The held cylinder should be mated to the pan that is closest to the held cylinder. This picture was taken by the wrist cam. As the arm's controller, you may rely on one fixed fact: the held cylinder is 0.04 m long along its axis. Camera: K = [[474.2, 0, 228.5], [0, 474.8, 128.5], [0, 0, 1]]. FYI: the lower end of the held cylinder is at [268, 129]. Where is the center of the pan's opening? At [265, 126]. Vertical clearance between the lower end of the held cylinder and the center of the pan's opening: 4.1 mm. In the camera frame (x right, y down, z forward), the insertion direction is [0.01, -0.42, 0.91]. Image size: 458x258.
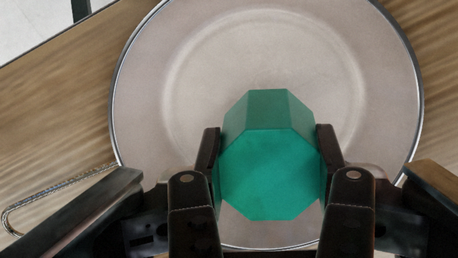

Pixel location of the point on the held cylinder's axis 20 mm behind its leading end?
[269, 151]

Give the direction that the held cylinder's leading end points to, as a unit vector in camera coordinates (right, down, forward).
[0.07, -0.42, 0.91]

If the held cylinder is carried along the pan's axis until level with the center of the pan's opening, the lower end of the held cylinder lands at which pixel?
[268, 125]

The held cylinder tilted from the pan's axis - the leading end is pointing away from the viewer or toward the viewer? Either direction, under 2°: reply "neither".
neither

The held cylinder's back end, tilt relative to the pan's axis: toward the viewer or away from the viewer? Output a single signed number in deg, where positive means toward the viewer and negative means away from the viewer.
1

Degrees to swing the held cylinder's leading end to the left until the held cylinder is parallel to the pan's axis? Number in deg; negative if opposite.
3

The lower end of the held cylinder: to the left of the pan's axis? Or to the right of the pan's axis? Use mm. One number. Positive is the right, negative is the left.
1.3

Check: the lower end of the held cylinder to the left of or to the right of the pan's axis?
right
